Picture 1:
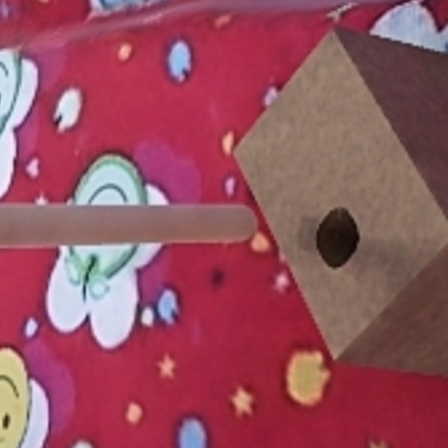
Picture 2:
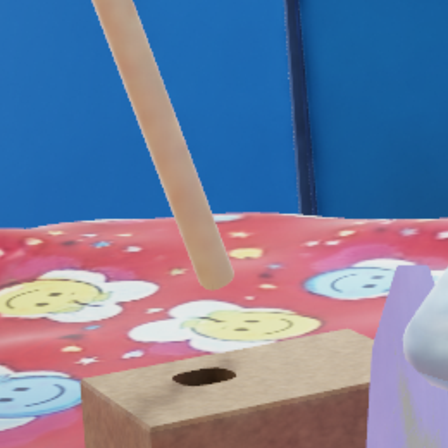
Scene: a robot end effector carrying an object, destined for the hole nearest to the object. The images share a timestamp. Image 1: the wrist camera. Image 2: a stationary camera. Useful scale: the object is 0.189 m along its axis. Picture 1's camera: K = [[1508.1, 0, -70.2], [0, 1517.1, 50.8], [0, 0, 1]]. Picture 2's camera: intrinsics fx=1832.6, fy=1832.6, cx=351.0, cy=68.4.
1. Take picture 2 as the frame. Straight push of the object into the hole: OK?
No. Swing the object's tail end 14° to the right and 18° further from the camera, pivoting on its leading end. Move the object 2.9 mm to the left and 6.2 mm nearer to the camera. Then slide it straight in.
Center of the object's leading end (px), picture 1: (244, 222)
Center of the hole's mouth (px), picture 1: (337, 237)
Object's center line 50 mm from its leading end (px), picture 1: (36, 225)
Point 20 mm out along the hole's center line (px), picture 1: (227, 218)
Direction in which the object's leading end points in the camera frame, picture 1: [0.65, 0.08, 0.75]
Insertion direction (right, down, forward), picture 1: [0.88, 0.18, 0.45]
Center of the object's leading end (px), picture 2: (218, 281)
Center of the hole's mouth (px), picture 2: (204, 376)
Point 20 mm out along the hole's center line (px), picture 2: (192, 230)
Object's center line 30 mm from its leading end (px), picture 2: (147, 92)
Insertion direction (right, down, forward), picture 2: [0.07, 0.99, 0.10]
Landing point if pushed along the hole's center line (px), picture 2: (224, 362)
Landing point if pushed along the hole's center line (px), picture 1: (304, 233)
